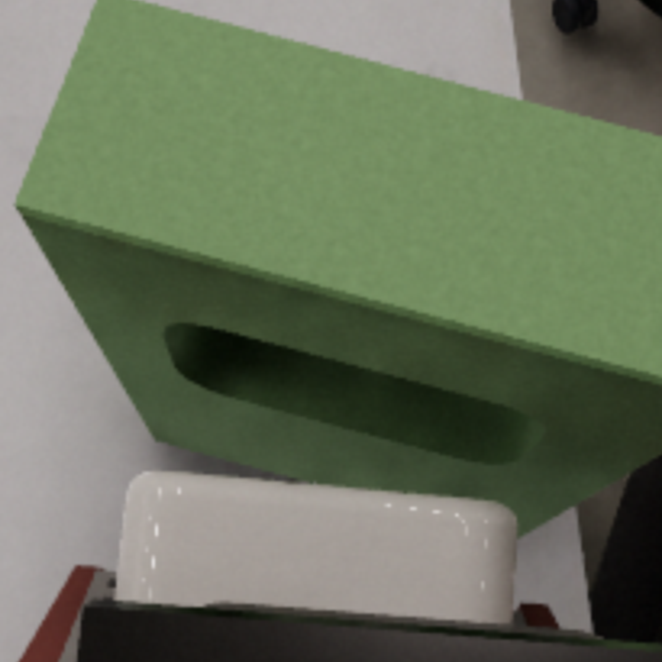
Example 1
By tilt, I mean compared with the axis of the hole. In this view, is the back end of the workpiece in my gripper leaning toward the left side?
No
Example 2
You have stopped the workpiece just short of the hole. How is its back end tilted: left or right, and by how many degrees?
Right, 10°
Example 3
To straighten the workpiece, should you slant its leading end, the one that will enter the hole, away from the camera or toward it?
away
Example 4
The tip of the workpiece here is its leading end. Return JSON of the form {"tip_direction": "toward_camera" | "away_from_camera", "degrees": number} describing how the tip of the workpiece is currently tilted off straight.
{"tip_direction": "toward_camera", "degrees": 11}
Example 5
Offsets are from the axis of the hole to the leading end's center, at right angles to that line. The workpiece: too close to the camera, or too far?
Too close
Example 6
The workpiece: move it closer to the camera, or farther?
Farther
